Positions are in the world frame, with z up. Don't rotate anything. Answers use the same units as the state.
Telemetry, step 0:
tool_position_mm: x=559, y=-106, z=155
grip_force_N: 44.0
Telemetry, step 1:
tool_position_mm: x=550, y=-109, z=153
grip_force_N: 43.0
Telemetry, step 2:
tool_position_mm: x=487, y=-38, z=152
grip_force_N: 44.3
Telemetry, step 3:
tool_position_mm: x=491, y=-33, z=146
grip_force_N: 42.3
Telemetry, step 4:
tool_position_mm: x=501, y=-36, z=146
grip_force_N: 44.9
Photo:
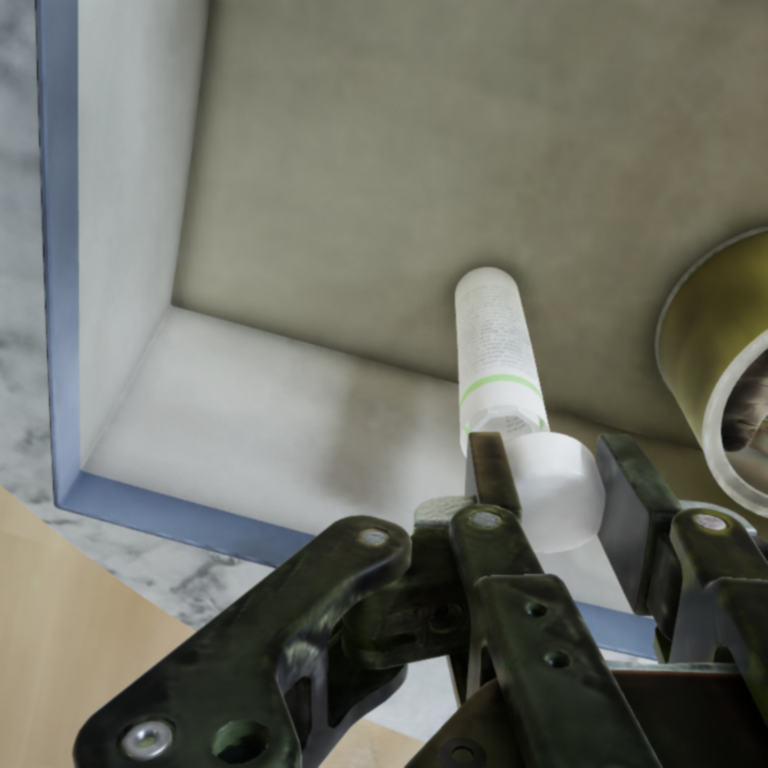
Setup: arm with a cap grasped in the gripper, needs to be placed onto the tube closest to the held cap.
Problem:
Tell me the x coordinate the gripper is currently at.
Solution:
501
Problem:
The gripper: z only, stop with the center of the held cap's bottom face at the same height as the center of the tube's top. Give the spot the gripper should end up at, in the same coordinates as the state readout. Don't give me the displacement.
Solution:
x=501, y=-36, z=119
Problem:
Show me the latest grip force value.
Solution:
44.9 N
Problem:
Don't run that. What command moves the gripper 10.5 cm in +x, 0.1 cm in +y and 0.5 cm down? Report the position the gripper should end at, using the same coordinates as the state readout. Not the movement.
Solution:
x=606, y=-35, z=141
